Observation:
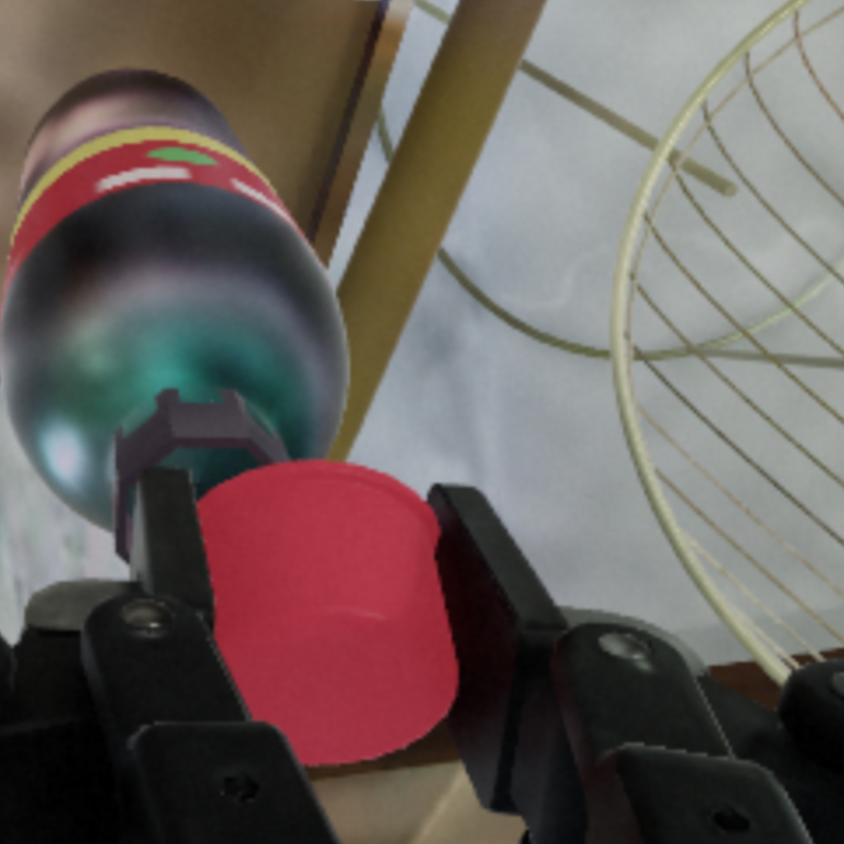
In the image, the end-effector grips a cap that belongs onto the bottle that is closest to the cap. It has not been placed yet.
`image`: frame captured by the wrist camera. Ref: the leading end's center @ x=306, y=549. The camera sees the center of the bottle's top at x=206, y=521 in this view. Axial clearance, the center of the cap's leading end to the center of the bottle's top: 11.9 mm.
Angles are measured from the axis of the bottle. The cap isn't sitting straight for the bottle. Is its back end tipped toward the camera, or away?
Away

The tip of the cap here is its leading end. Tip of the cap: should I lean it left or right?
Left.

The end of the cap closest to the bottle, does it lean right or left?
It leans right.

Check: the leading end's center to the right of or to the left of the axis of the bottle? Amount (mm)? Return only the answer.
Right, 11.1 mm

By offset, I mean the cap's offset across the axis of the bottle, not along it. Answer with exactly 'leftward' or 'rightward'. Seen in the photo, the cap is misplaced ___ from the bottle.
rightward

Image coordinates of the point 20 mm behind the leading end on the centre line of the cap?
x=322, y=689

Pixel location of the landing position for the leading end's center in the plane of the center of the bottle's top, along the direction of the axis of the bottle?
x=289, y=506
